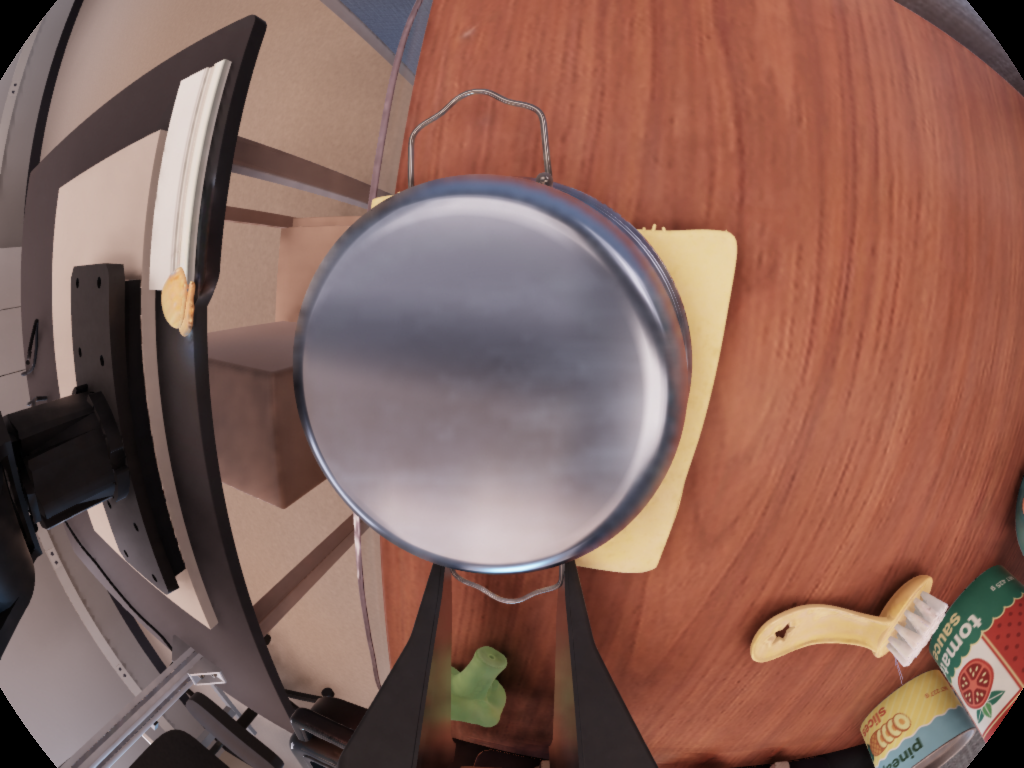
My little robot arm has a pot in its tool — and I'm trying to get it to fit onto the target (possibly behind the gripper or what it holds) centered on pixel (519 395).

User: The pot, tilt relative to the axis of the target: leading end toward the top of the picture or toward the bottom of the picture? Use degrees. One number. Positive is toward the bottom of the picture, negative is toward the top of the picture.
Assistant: -1.2
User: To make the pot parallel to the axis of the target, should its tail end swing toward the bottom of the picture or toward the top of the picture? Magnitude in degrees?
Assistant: 1.2 degrees up
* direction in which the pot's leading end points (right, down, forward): [0.21, -0.23, 0.95]
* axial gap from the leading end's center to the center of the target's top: 3.9 mm
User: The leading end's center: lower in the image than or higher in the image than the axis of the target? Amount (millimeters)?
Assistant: 7.7 mm higher
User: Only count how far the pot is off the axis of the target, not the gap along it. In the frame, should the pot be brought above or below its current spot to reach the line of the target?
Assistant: Below
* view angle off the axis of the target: 17.5 degrees
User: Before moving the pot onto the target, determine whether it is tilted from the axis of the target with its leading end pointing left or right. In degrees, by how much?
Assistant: 1.0 degrees right
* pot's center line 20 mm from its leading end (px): [473, 388]
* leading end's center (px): [496, 369]
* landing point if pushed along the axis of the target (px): [500, 366]
